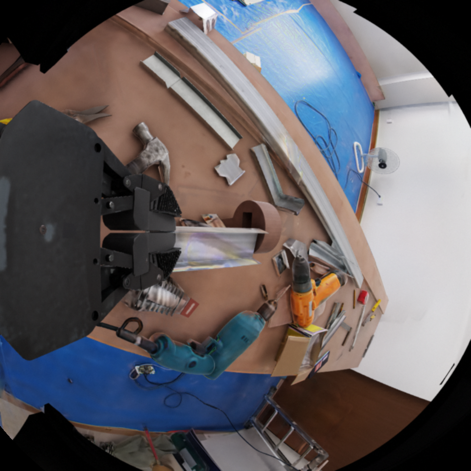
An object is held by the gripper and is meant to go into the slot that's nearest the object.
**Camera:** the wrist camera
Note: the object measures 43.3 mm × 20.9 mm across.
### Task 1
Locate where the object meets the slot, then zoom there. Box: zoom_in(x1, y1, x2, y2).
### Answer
zoom_in(160, 150, 320, 310)
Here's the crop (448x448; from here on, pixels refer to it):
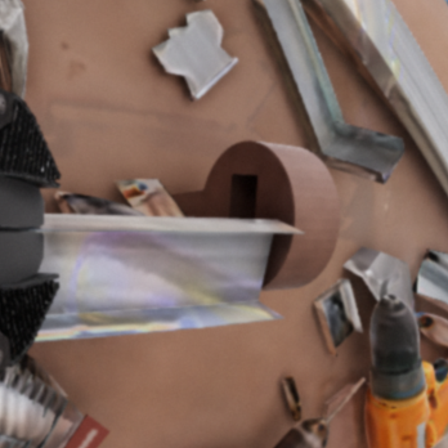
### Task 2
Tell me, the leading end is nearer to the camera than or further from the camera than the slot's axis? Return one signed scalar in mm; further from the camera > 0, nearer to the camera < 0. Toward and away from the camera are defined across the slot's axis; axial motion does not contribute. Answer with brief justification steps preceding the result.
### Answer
Leading end at (280, 268), slot at (241, 216)
Gap along the axis ≈ 1.8 mm
Pushed straight in, it lands at (282, 268)
Its miss has a component of 40.5 px nearer to the camera
Scale that way ≈ 1.28 px/mm
Offset = 40.5 / 1.28 = 31.6 mm
So: -31.6
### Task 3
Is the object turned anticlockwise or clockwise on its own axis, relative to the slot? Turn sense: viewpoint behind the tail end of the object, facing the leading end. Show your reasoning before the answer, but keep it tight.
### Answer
Across its leading end, its midline runs from (270, 309) to (289, 225)
Matched to the slot, that would run from (276, 312) to (283, 223)
So it's rolled about 12° clockwise
So: clockwise
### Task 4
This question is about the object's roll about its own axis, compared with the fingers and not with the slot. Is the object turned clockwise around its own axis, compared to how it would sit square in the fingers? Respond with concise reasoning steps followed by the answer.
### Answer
Across its leading end, its midline runs from (270, 309) to (289, 225)
Square in the fingers, that would run from (279, 313) to (280, 223)
So it's rolled about 18° clockwise
So: yes
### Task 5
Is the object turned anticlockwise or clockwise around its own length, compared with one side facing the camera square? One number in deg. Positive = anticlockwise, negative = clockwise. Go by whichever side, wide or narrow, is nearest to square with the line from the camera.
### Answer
-22
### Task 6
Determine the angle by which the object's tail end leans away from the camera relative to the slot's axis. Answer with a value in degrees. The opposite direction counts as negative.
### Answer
0
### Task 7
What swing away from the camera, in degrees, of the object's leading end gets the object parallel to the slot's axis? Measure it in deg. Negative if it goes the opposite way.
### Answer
0
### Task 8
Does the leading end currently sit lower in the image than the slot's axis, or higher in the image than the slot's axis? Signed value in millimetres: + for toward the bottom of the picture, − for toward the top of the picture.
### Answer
26.3
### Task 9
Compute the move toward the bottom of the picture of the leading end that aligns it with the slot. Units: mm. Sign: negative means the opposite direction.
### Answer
-26.3
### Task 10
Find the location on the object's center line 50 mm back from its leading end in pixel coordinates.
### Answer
(193, 272)
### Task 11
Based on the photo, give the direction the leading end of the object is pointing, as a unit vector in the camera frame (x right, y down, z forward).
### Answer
[0.81, 0.00, 0.58]
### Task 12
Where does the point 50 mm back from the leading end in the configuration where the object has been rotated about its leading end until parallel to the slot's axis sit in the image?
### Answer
(192, 272)
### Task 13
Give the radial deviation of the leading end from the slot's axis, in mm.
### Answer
41.1 mm
